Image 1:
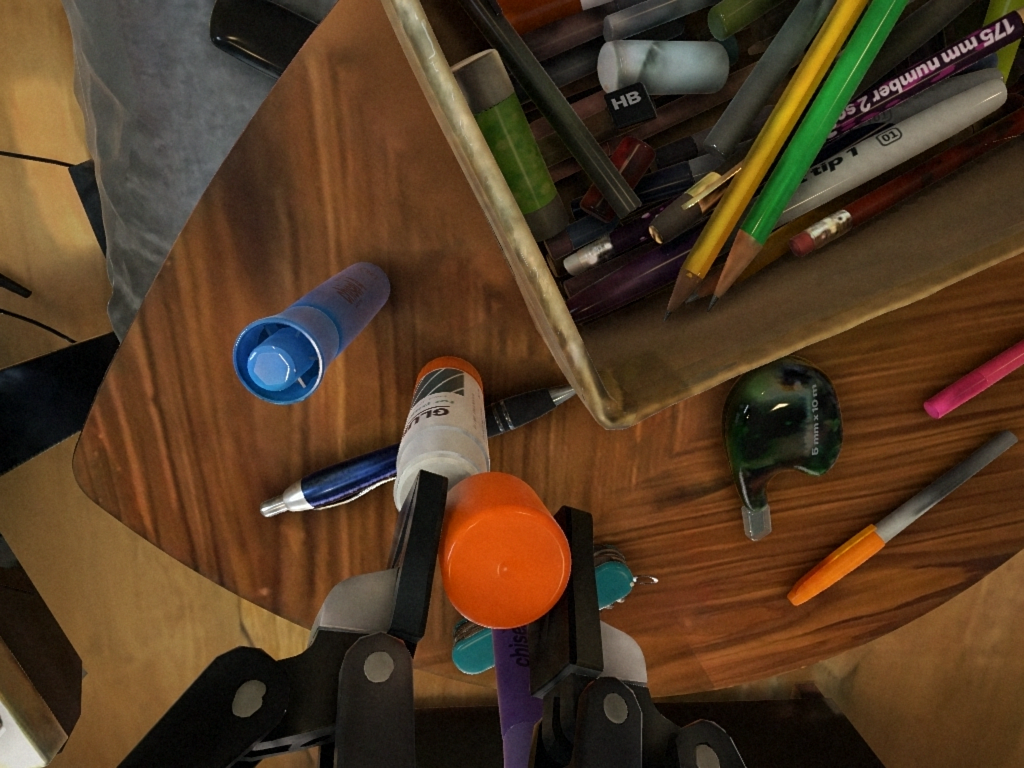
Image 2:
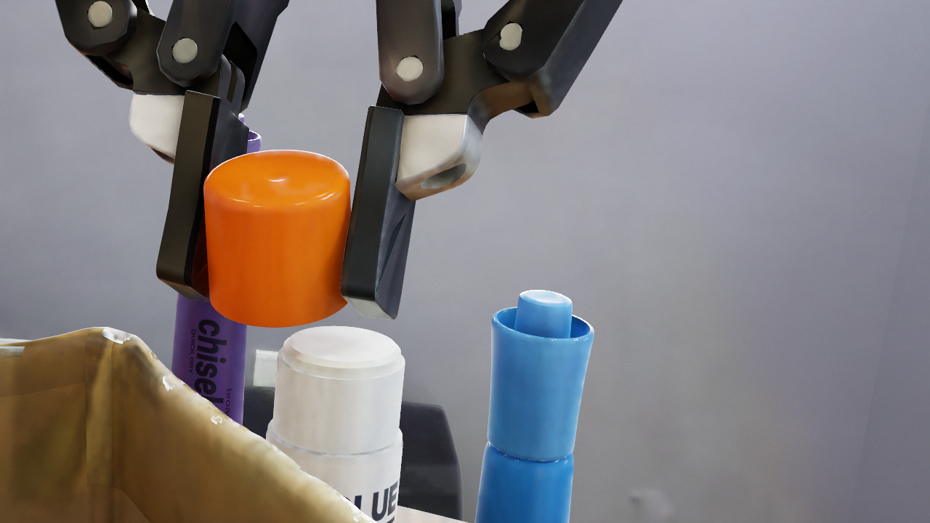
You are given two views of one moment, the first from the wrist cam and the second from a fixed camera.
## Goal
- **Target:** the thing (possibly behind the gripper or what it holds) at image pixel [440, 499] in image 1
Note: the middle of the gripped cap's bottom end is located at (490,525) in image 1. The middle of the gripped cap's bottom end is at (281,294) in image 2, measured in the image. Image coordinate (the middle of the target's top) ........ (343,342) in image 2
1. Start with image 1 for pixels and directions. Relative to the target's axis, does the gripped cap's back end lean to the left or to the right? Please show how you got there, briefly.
Leading end at (490,525)
20 mm back along its center line: (506,560)
If it were straight, that would be at (495,574)
The difference has a component of 11.8 px to the right
At about 4.69 px/mm, that's 11.8 / 4.69 = 2.5 mm
Its back end leans asin(2.5 / 20) = 7° that way, so its leading end points to the left
So: right
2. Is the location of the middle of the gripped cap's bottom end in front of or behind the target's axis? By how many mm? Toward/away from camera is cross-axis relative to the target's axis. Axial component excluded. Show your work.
Image 1: leading end at (490,525), target at (440,499)
Image 2: leading end at (281,294), target at (343,342)
Let g be the gap along the axis, d the offset away from image 1's camera, and s the offset to the right in image 1
s ≈ 12.3 mm
In image 1 it looks 5.7 mm out along the axis: 0.48 g + 0.88 d - 0.07 s = 5.7
In image 2 it looks 8.4 mm out along the axis: 0.94 g + 0.33 d - 0.03 s = 8.4
Solving: g = 8.3 mm, d = 2.9 mm
So: behind, 2.9 mm
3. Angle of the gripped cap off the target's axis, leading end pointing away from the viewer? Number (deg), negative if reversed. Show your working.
Leading end at (490,525)
20 mm back along its center line: (506,560)
If it were straight, that would be at (495,574)
The difference has a component of 12.8 px toward the viewer
At about 4.04 px/mm, that's 12.8 / 4.04 = 3.2 mm
Its back end leans asin(3.2 / 20) = 9° that way, so its leading end points away from the viewer
So: +9
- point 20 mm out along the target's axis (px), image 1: (437,543)
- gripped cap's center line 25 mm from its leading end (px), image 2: (273,175)
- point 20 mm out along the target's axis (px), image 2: (351,243)
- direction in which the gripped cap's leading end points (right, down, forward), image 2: [0.02, 0.89, 0.45]
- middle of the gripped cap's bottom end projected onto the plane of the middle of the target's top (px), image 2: (279,334)
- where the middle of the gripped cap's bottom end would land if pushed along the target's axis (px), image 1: (488,508)
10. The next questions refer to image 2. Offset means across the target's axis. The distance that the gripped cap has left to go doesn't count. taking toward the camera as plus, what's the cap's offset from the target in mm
-2.2 mm
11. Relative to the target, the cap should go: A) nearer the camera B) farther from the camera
A
